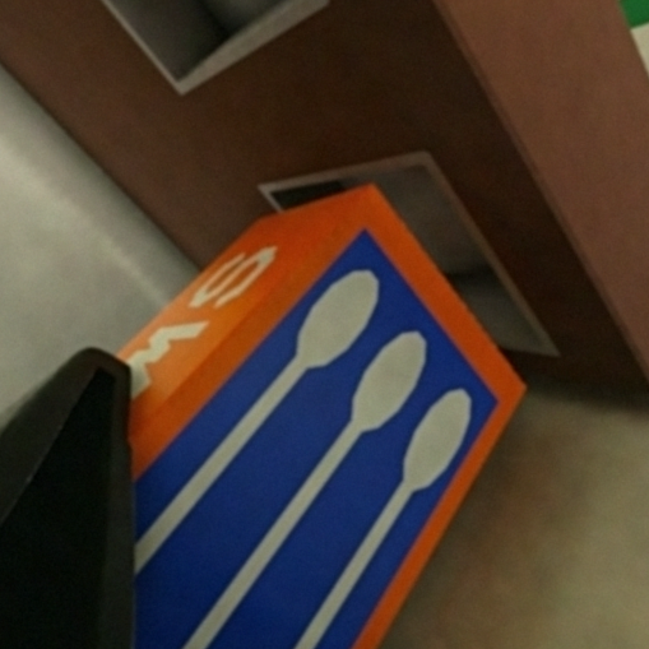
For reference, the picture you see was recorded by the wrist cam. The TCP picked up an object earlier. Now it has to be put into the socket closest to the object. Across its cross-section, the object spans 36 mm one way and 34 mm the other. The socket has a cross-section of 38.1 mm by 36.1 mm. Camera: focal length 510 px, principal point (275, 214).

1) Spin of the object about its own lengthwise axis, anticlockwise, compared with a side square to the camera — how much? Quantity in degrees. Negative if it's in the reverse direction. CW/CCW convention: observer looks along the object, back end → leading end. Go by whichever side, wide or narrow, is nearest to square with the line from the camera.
-27.1

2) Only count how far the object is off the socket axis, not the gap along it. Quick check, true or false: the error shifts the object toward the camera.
True

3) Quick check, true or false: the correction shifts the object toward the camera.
False

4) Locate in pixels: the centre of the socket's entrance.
(393, 262)

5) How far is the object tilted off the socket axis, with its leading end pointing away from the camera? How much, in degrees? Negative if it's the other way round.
0.3

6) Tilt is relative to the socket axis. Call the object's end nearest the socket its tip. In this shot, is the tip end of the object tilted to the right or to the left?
It's tilted to the right.

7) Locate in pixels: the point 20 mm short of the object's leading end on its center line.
(294, 388)

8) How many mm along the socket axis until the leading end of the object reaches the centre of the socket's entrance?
8.0 mm

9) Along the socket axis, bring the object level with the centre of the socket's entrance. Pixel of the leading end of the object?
(397, 253)

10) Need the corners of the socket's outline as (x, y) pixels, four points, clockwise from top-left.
(267, 192), (423, 163), (545, 347), (375, 322)

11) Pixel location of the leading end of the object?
(374, 290)

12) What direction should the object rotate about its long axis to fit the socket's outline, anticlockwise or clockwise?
Clockwise

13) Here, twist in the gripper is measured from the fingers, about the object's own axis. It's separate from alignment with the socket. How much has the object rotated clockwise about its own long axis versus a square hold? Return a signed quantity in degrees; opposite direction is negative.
-0.5
